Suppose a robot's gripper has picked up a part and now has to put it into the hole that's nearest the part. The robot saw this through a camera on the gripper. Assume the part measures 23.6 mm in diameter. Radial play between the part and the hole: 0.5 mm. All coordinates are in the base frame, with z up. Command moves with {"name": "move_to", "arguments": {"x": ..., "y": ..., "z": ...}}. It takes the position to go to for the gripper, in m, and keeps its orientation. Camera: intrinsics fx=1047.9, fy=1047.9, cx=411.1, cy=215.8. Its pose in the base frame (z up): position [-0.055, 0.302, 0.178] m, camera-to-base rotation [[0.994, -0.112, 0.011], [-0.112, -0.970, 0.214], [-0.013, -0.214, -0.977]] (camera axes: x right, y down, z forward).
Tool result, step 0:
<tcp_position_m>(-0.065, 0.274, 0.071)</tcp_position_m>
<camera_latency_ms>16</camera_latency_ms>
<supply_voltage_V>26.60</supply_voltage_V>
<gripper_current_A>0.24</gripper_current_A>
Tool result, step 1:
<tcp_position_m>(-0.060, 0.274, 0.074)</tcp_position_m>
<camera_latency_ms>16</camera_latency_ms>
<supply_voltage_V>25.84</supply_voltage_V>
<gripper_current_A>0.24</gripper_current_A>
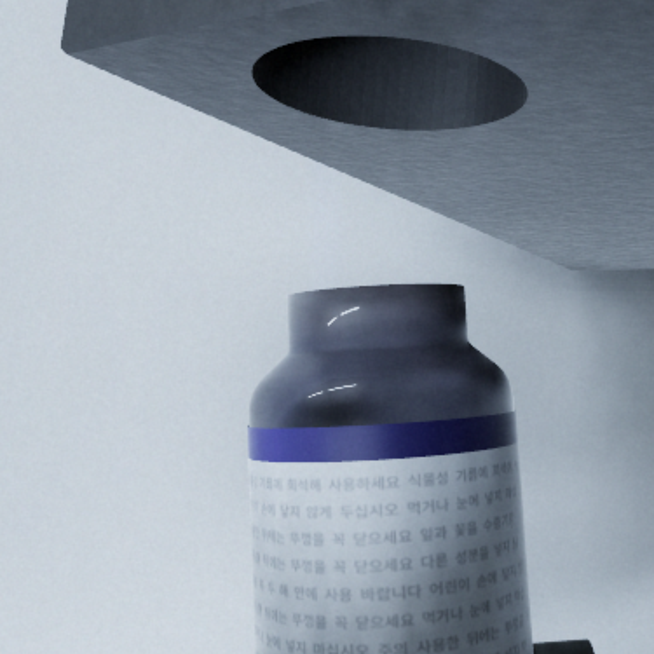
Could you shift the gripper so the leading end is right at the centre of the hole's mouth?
{"name": "move_to", "arguments": {"x": -0.057, "y": 0.292, "z": 0.078}}
